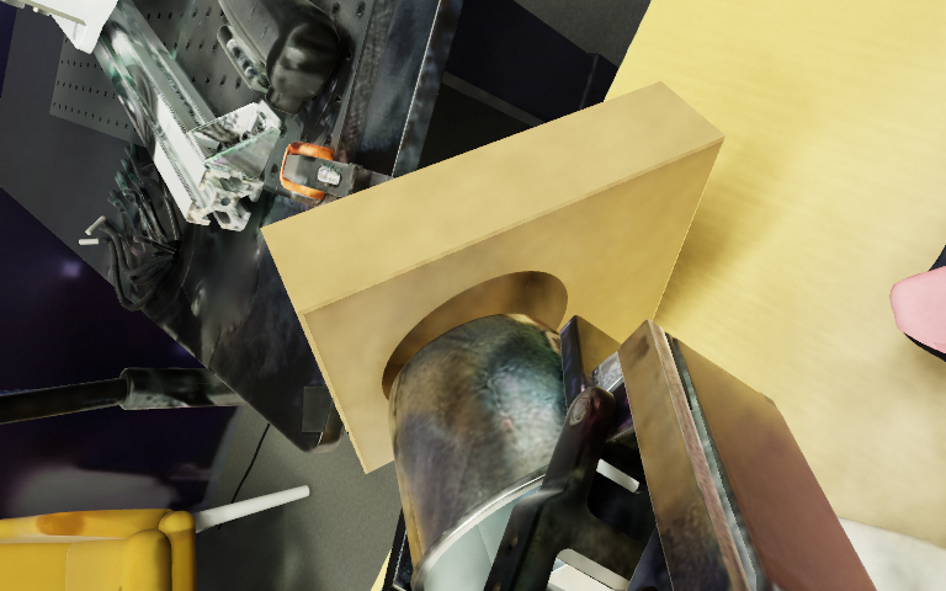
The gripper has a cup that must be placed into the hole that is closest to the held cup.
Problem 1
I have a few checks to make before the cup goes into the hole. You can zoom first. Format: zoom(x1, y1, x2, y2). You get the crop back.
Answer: zoom(180, 171, 600, 591)
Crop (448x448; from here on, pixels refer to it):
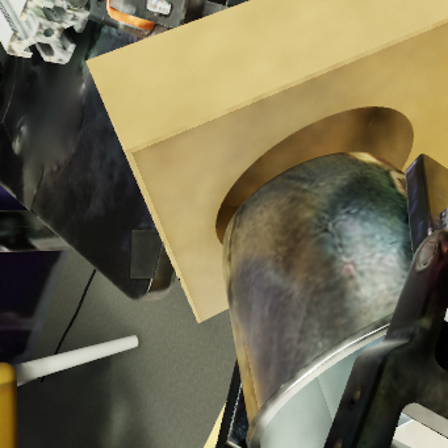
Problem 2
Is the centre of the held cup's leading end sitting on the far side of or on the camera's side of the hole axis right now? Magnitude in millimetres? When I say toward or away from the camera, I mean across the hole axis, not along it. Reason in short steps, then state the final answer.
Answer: Leading end at [311, 214], hole at [319, 187]
Gap along the axis ≈ 5.8 mm
Pushed straight in, it lands at [302, 199]
Its miss has a component of 1.9 px away from the camera
Scale that way ≈ 1.5 px/mm
Offset = 1.9 / 1.5 = 1.3 mm
Answer: 1.3 mm to the far side
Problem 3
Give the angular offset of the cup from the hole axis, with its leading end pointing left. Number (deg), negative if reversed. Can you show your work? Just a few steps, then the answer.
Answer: Leading end at [311, 214]
30 mm back along its center line: [354, 298]
If it were straight, that would be at [362, 297]
The difference has a component of 6.7 px left
At about 3.62 px/mm, that's 6.7 / 3.62 = 1.9 mm
Its rear end leans asin(1.9 / 30) = 4° that way, so its leading end points right
Answer: -4
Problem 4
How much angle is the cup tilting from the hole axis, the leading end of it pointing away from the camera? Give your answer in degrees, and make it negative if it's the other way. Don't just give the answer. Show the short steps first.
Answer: Leading end at [311, 214]
30 mm back along its center line: [354, 298]
If it were straight, that would be at [362, 297]
The difference has a component of 3.2 px towards the camera
At about 1.13 px/mm, that's 3.2 / 1.13 = 2.8 mm
Its rear end leans asin(2.8 / 30) = 5° that way, so its leading end points away from the camera
Answer: 5
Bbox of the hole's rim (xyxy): [215, 106, 413, 256]
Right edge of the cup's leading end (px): [393, 168]
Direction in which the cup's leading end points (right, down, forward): [-0.39, -0.70, 0.60]
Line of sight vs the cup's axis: 59°
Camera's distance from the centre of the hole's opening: 20.5 cm
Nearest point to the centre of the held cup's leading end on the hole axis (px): [328, 201]
